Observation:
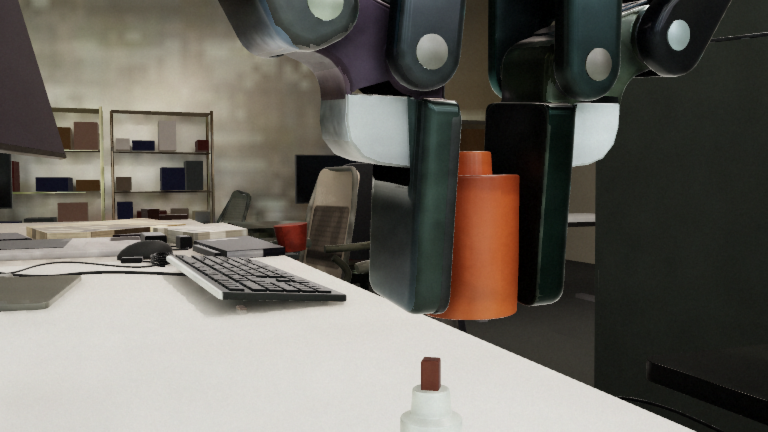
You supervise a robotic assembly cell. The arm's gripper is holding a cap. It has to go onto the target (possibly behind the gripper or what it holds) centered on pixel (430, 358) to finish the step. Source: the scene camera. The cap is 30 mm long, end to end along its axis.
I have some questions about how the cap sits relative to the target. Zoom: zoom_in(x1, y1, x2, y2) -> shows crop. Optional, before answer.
zoom_in(290, 110, 610, 430)
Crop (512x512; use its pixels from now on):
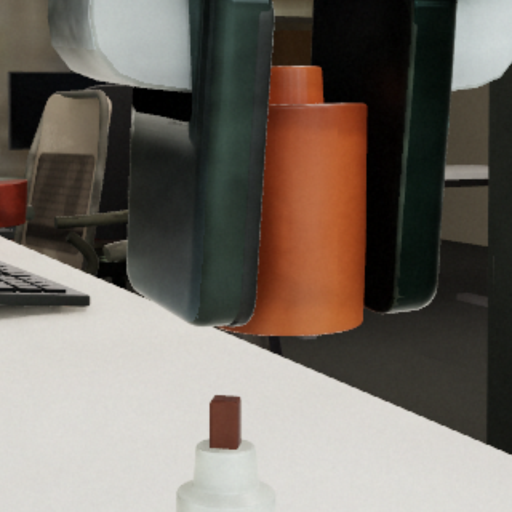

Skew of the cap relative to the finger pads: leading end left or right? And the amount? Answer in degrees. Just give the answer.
1 degree right

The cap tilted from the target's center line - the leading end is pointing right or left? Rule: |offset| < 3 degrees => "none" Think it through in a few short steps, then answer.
Leading end at (285, 321)
30 mm back along its center line: (282, 69)
If it were straight, that would be at (285, 69)
The difference has a component of 3.1 px left
At about 8.54 px/mm, that's 3.1 / 8.54 = 0.4 mm
Its rear end leans asin(0.4 / 30) = 1° that way, so its leading end points right
=> none

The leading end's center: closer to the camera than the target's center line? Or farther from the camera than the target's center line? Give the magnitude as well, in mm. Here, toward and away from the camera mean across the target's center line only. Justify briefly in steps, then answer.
Leading end at (285, 321), target at (225, 398)
Gap along the axis ≈ 11.1 mm
Pushed straight on, it lands at (285, 414)
Its miss has a component of 15.0 px closer to the camera
Scale that way ≈ 2.07 px/mm
Offset = 15.0 / 2.07 = 7.2 mm
=> 7.2 mm closer

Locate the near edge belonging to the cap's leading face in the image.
(287, 337)

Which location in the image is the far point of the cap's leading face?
(283, 308)

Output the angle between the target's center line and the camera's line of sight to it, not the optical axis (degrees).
76

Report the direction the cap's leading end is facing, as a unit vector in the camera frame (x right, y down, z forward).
[0.02, 1.00, 0.05]

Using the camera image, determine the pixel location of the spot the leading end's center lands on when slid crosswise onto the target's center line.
(225, 310)
